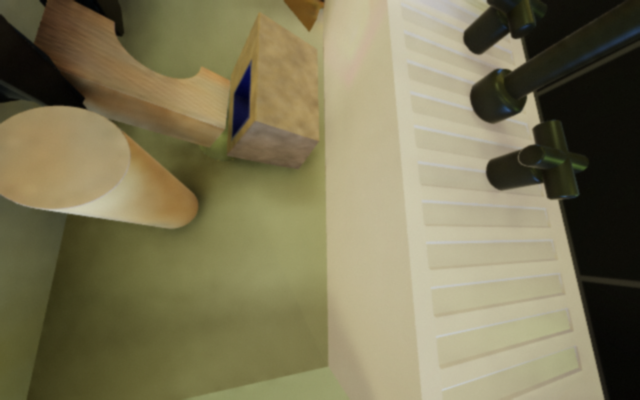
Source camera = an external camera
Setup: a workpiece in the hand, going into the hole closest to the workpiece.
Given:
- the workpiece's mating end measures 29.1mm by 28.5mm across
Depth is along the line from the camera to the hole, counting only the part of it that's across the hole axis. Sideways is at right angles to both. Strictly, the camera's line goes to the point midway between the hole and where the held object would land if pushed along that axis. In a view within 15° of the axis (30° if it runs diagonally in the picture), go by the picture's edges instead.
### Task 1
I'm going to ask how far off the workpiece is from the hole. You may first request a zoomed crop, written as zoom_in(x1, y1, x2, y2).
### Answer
zoom_in(20, 0, 310, 290)
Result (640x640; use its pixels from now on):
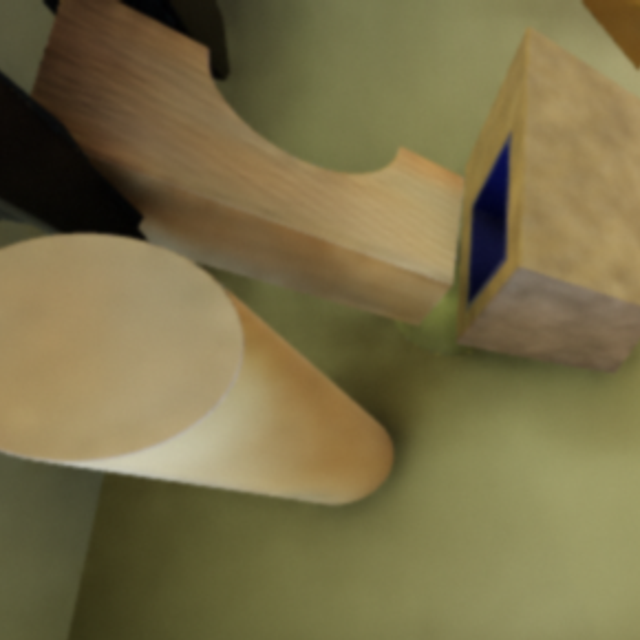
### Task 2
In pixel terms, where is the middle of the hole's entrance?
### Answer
(486, 229)
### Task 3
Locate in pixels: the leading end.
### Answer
(440, 256)
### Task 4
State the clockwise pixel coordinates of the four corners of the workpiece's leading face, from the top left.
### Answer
(465, 178), (453, 285), (418, 326), (430, 233)
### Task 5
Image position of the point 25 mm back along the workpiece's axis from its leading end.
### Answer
(322, 211)
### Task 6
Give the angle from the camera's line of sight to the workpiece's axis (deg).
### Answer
78.5
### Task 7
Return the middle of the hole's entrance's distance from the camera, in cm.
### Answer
14.5 cm
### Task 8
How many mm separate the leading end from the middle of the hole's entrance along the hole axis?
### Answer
10.3 mm
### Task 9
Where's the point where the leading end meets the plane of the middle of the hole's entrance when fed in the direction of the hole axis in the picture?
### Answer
(481, 269)
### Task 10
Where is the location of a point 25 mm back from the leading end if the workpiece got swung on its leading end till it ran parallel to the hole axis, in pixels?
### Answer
(321, 221)
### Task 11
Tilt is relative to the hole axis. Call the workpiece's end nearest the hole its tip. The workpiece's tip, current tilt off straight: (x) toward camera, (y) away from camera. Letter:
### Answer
y
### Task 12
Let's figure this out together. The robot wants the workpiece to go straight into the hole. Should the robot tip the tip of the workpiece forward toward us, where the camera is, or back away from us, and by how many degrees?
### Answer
Forward toward us, 2.4 degrees.
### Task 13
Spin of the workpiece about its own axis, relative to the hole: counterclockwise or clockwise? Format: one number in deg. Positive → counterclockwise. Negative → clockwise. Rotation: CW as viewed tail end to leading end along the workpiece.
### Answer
1.0
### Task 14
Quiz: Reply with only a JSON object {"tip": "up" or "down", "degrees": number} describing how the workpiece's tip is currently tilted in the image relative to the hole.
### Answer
{"tip": "down", "degrees": 4.8}
